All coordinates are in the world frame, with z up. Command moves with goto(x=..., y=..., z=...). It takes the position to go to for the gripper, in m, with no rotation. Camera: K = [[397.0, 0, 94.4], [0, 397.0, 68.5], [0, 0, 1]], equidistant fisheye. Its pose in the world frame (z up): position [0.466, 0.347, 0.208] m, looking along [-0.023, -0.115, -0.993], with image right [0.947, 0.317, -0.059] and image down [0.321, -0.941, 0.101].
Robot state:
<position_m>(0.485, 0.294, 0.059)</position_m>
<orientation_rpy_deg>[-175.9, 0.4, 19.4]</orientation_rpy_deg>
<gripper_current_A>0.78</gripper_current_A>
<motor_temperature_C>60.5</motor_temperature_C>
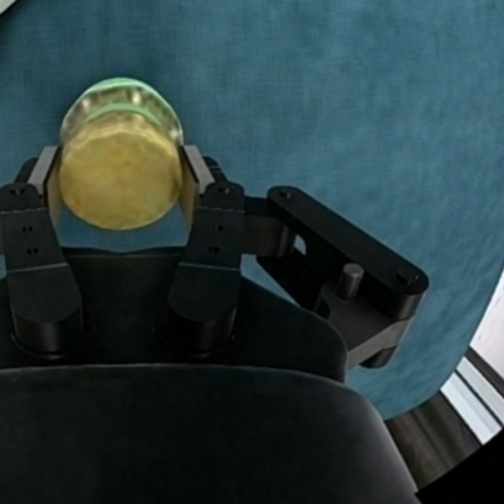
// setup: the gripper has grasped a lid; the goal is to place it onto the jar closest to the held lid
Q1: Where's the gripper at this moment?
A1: (0.485, 0.294, 0.059)
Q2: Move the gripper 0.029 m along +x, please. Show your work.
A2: Now at (0.485, 0.294, 0.059)
Move by (0.029, 0.000, 0.000)
x: 0.485 + 0.029 = 0.514
y: 0.294 + 0.000 = 0.294
z: 0.059 + 0.000 = 0.059
=> goto(x=0.514, y=0.294, z=0.059)
